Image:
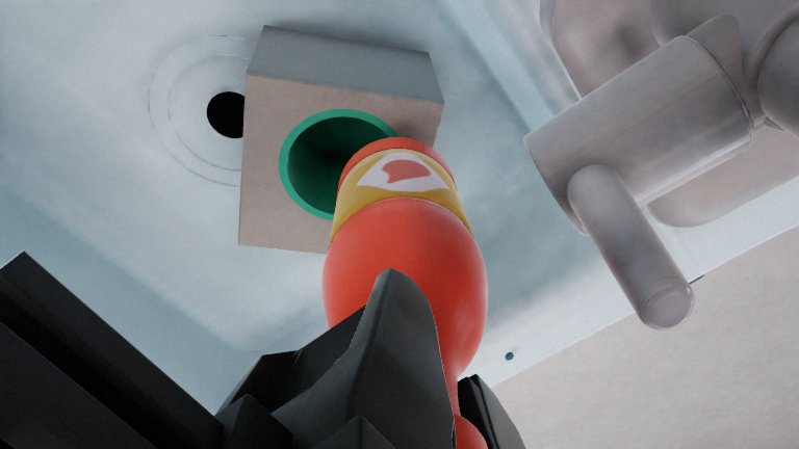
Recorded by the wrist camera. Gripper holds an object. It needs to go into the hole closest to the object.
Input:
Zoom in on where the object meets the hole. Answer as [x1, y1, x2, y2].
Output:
[260, 30, 630, 400]
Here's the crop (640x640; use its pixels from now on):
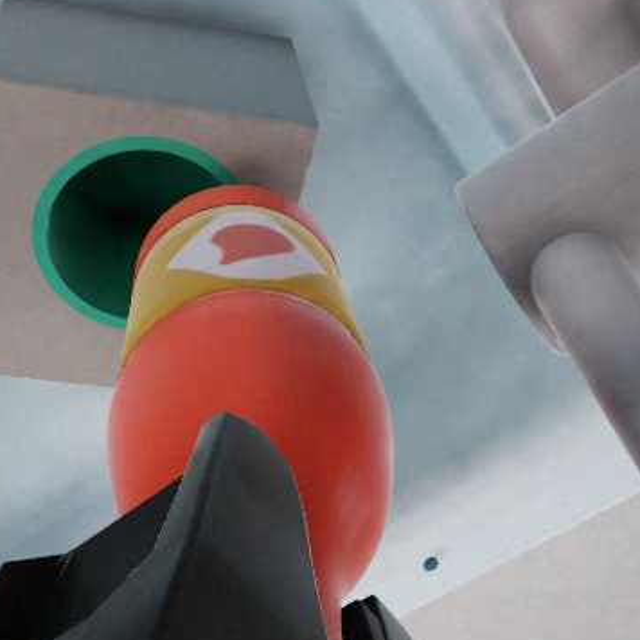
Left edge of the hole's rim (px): (47, 244)
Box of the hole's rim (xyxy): [46, 150, 242, 320]
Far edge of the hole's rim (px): (152, 320)
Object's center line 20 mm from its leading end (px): (239, 326)
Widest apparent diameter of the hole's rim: 196 px
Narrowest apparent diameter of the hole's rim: 169 px
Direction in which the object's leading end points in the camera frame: [-0.03, -0.39, 0.92]
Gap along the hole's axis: 12 mm
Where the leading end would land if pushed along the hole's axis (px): (231, 244)

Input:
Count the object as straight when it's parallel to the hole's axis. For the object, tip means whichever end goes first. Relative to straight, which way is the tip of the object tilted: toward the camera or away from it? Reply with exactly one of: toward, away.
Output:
away

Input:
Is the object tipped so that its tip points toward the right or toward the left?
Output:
Its tip points toward the right.

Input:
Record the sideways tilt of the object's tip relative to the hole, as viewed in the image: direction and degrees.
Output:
Right, 2°

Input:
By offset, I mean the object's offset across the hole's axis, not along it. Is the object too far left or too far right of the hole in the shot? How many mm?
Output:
Right, 15 mm

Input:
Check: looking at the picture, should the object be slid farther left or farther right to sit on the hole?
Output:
Farther left

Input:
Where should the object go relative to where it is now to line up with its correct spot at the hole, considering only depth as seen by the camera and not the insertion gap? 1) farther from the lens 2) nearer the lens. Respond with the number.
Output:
2
